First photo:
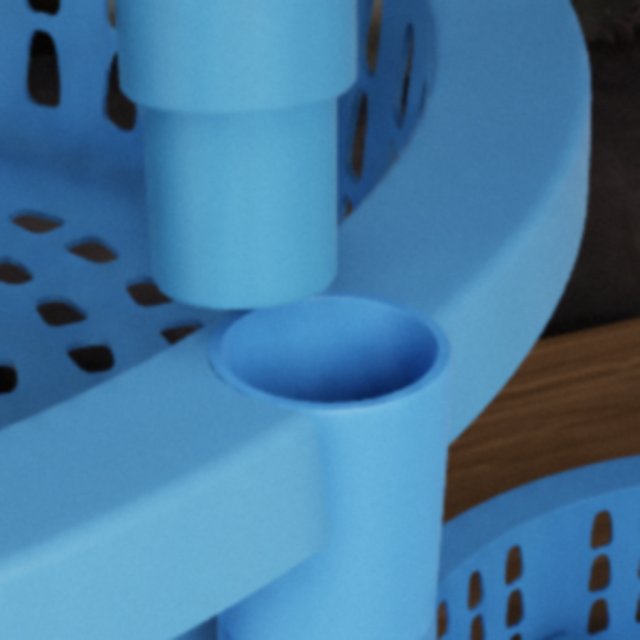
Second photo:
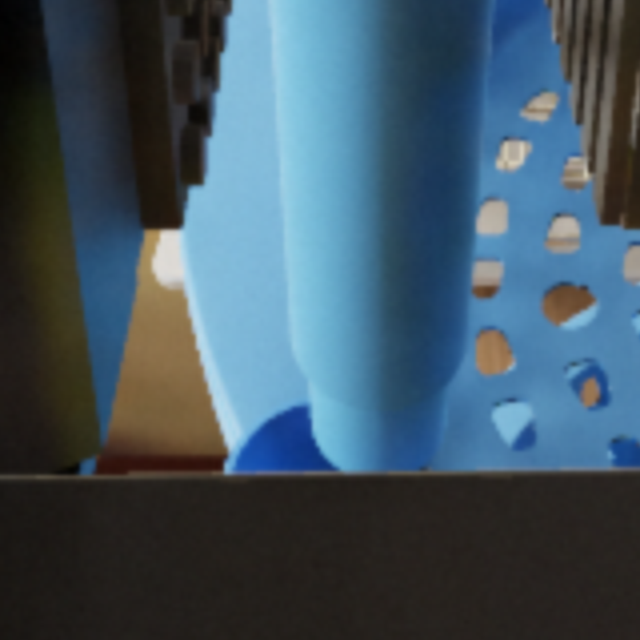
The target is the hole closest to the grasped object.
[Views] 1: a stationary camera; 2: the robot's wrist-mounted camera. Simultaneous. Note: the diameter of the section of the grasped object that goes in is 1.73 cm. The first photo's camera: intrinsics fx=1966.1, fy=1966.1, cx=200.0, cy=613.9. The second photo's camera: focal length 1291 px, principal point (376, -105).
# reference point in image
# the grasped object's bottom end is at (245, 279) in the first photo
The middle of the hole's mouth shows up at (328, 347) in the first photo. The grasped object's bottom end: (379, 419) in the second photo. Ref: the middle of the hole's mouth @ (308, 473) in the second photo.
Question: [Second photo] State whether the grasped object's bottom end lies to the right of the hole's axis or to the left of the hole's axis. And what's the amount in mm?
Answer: Right, 10 mm
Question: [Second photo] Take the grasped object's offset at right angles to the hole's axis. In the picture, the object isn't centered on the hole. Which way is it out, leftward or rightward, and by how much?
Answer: Rightward, 10 mm
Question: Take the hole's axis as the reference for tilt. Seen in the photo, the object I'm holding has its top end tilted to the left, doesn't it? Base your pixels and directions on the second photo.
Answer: No
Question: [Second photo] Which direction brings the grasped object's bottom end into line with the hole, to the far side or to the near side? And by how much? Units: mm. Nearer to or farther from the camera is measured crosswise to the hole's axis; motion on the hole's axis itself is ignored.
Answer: Near side, 2 mm
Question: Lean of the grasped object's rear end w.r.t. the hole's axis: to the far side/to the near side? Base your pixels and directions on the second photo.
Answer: Near side
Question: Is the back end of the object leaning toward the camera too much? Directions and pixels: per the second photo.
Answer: Yes
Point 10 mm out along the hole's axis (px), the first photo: (330, 247)
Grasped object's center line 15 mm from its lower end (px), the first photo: (239, 119)
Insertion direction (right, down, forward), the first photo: [0.03, 0.80, 0.60]
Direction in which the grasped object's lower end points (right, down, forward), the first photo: [0.04, 0.88, 0.48]
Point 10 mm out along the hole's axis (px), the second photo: (295, 425)
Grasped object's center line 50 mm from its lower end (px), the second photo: (381, 145)
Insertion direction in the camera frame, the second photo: [0.14, 0.82, 0.55]
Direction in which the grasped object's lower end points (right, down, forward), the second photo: [0.00, 0.81, 0.59]
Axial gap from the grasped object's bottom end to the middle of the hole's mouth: 3 mm
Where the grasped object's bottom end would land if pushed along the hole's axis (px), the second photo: (382, 435)
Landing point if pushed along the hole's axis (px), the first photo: (245, 311)
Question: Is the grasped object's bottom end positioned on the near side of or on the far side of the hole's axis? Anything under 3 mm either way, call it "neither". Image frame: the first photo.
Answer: Far side
